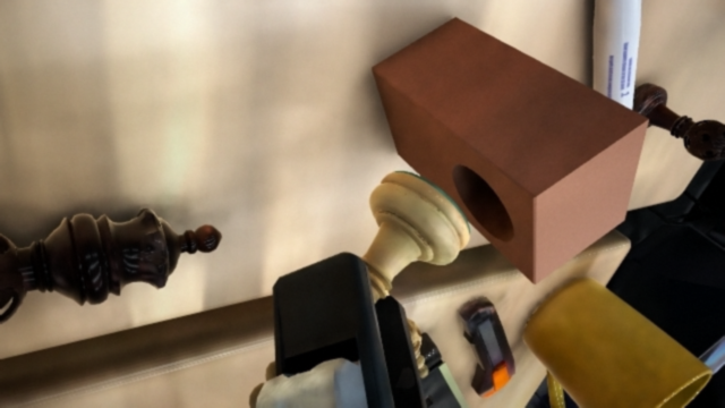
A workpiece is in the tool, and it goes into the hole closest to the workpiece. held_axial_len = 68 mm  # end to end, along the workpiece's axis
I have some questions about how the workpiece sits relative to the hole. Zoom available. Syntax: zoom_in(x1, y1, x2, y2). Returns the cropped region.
zoom_in(250, 0, 560, 310)
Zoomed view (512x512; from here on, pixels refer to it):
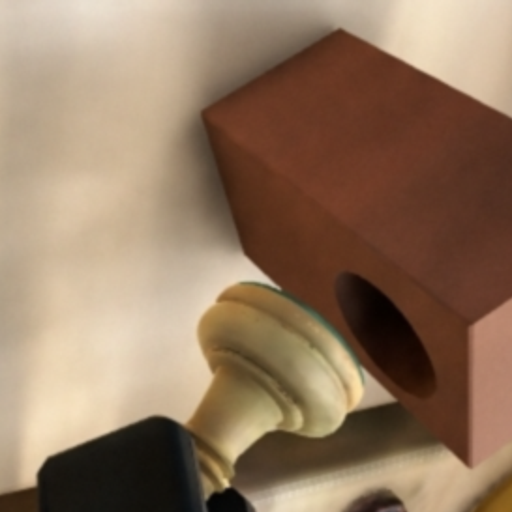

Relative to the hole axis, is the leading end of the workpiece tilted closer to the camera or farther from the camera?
Farther

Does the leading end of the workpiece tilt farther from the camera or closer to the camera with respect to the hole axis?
Farther

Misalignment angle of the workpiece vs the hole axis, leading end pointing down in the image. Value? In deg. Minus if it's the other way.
-15

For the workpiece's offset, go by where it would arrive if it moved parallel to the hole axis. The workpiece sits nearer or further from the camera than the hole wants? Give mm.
Nearer, 18.9 mm.

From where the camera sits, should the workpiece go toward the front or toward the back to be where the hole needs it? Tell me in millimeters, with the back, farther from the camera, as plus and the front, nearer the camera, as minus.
+18.9 mm

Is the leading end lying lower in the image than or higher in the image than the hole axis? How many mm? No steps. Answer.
Higher, 8.0 mm

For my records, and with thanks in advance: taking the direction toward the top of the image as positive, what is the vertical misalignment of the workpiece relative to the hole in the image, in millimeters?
+8.0 mm

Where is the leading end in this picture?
(294, 339)

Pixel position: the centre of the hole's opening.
(382, 334)

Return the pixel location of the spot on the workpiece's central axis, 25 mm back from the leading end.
(199, 451)

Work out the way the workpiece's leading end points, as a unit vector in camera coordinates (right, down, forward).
[0.64, -0.70, 0.31]

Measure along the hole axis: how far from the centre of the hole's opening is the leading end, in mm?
19.9 mm

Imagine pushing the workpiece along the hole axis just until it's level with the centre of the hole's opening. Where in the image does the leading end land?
(389, 277)

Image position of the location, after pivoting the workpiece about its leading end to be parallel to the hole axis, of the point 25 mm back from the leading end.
(169, 422)

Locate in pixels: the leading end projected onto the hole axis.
(298, 391)
